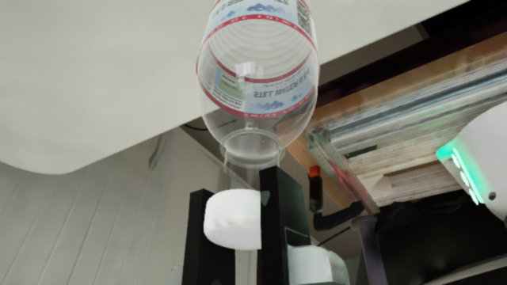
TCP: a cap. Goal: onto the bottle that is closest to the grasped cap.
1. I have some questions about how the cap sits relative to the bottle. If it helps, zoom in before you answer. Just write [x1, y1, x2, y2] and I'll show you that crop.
[150, 90, 310, 250]
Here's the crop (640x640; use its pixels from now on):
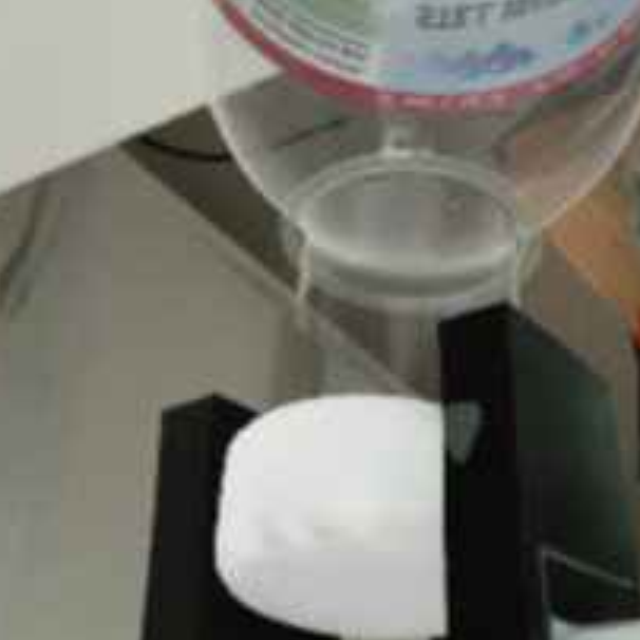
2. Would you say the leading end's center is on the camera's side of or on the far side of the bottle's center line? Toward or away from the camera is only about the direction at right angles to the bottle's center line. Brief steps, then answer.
Leading end at (379, 469), bottle at (407, 323)
Gap along the axis ≈ 15.1 mm
Pushed straight on, it lands at (387, 332)
Its miss has a component of 9.9 px away from the camera
Scale that way ≈ 5.25 px/mm
Offset = 9.9 / 5.25 = 1.9 mm
Answer: Far side
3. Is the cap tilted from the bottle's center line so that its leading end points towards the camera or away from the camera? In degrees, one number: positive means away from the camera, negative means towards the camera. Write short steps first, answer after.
Leading end at (379, 469)
10 mm back along its center line: (371, 572)
If it were straight, that would be at (372, 573)
The difference has a component of 0.9 px towards the camera
At about 4.12 px/mm, that's 0.9 / 4.12 = 0.2 mm
Its rear end leans asin(0.2 / 10) = 1° that way, so its leading end points away from the camera
Answer: 1
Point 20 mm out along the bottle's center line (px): (398, 512)
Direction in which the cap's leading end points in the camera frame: [0.05, -0.77, 0.63]
